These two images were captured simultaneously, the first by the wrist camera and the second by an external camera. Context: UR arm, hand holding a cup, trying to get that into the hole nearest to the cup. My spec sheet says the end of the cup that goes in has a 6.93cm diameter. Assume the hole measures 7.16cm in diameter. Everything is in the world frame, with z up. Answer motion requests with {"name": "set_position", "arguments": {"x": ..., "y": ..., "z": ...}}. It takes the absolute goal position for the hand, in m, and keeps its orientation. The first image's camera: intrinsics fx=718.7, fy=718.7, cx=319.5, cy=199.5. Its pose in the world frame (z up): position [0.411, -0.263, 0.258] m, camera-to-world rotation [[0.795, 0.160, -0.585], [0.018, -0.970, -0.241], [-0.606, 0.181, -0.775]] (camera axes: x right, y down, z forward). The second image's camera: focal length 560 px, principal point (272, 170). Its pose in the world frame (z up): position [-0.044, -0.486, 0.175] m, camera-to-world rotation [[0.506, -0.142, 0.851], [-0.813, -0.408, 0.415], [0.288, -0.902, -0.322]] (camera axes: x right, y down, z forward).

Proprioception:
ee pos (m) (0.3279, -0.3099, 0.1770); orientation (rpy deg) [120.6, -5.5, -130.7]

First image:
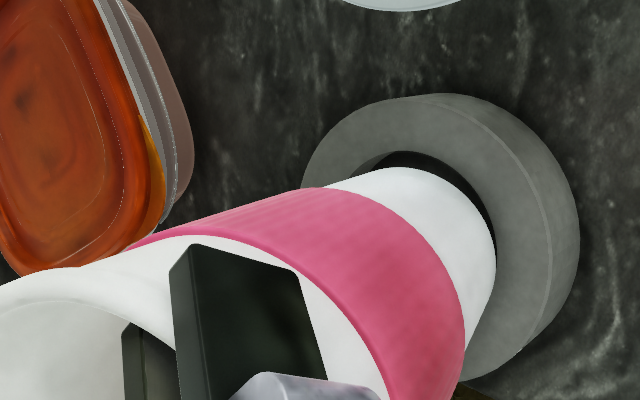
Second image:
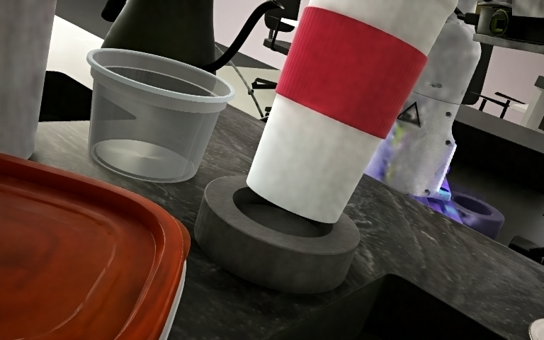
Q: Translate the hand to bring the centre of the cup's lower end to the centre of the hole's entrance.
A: {"name": "set_position", "arguments": {"x": 0.3248, "y": -0.3077, "z": 0.1695}}
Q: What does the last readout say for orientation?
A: [120.6, -5.5, -130.7]
